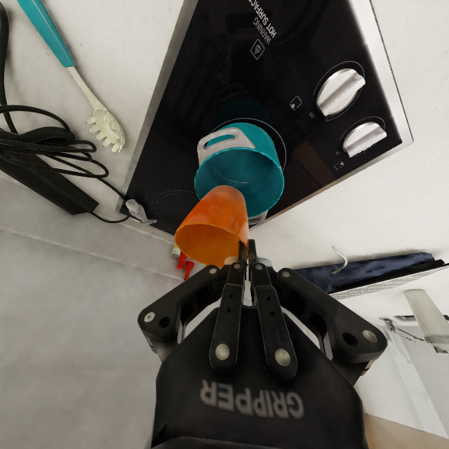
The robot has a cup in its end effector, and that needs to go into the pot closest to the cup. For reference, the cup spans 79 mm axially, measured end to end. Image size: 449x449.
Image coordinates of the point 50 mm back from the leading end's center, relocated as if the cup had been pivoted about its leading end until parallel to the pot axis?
[223, 231]
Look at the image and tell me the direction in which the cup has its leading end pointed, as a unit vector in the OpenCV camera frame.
[0.22, -0.73, 0.65]
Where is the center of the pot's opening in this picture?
[237, 190]
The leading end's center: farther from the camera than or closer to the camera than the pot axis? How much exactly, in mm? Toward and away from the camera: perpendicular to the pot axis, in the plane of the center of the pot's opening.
farther, 14.1 mm
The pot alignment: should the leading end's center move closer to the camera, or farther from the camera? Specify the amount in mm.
closer, 14.1 mm
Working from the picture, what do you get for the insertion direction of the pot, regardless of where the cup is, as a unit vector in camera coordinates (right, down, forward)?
[0.08, -0.80, 0.59]
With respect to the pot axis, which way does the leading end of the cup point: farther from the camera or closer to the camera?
farther
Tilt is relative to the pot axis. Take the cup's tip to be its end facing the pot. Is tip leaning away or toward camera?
away
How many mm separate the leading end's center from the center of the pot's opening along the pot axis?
5.1 mm
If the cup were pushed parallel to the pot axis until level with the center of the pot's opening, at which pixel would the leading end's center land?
[226, 198]
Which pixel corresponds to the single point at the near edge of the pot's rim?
[242, 148]
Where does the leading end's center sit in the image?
[226, 200]
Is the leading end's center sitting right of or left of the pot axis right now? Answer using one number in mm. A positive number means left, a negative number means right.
14.0
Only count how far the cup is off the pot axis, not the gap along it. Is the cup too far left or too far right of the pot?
left
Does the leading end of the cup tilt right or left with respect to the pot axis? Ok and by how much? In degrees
right, 8°
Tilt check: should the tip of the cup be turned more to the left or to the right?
left
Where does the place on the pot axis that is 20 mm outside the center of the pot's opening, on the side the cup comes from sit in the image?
[237, 201]
